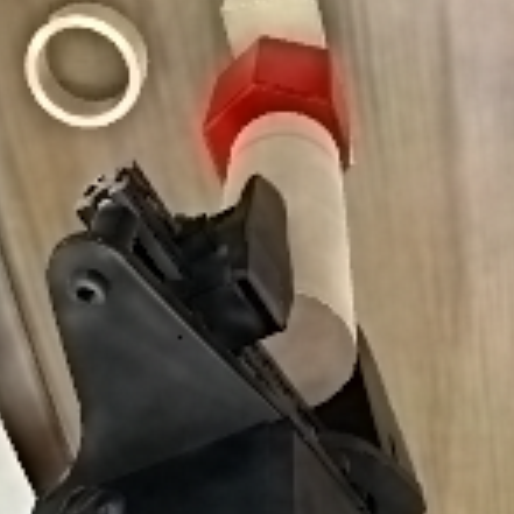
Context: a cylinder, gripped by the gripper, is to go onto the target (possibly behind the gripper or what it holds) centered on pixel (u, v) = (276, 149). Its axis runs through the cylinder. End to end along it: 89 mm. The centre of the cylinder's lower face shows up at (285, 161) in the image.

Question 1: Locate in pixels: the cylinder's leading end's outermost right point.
(340, 165)

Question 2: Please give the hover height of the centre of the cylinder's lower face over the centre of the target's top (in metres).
0.0075

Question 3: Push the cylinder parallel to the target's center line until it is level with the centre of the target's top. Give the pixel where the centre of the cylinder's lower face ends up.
(286, 149)

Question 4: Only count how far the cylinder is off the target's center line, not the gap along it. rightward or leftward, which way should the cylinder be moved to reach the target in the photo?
leftward

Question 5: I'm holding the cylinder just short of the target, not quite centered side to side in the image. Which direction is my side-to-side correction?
Leftward.

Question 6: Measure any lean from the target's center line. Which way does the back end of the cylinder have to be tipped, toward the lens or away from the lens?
Away from the lens

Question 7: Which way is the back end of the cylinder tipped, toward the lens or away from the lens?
Toward the lens

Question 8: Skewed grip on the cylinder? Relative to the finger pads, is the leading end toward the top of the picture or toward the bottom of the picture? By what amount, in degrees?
1° down
